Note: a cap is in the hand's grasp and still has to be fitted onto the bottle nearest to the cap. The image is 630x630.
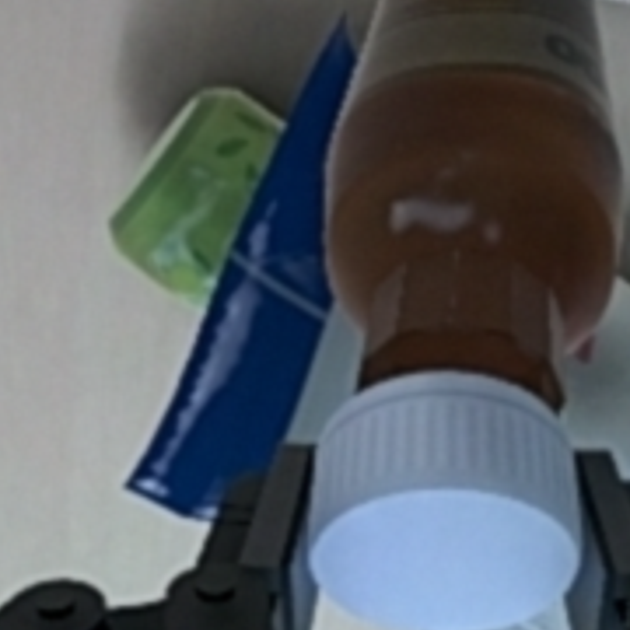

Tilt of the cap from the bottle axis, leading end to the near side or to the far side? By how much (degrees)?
0°
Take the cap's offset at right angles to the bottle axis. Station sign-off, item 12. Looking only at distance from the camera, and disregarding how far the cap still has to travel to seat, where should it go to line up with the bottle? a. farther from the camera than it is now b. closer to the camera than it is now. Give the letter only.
b
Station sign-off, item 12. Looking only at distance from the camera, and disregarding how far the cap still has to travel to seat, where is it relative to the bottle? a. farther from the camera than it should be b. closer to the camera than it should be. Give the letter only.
a
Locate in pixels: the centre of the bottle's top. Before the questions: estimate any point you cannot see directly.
(458, 400)
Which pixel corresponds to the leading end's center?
(444, 456)
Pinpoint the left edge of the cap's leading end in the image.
(317, 451)
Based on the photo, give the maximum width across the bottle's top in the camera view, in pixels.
210 px
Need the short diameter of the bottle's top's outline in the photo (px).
143 px
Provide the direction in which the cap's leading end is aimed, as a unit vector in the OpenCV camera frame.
[0.00, -0.62, 0.78]
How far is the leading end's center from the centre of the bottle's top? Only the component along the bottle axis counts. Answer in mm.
8.9 mm
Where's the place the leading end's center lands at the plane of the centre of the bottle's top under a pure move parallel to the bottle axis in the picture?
(448, 413)
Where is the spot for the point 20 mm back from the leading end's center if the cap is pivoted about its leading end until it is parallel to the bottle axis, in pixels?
(433, 565)
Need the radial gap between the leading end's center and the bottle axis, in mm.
3.6 mm
